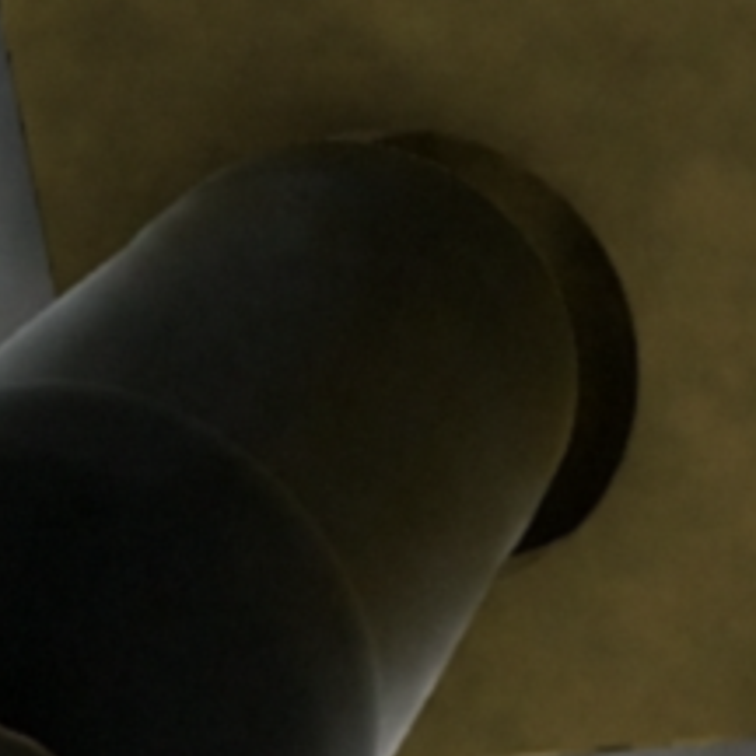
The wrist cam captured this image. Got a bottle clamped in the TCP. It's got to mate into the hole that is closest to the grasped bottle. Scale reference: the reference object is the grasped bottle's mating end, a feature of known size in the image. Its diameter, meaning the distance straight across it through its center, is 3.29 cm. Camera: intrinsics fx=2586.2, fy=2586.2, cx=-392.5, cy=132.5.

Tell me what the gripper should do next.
Swing the bottle's tail end 14 degrees up in the image, pivoting on its leading end. Move the bottle 1 mm right and 1 mm down in the image. Then slide it straight in.
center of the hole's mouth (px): (397, 360)
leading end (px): (353, 349)
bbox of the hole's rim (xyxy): [175, 128, 638, 593]
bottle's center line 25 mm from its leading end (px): (254, 466)
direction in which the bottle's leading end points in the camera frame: [0.50, -0.24, 0.83]

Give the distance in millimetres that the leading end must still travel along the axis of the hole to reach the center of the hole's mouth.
Hard to tell from nearly end-on: roughly 0 to 19 mm. A look from the side would settle it.
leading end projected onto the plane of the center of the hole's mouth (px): (381, 341)
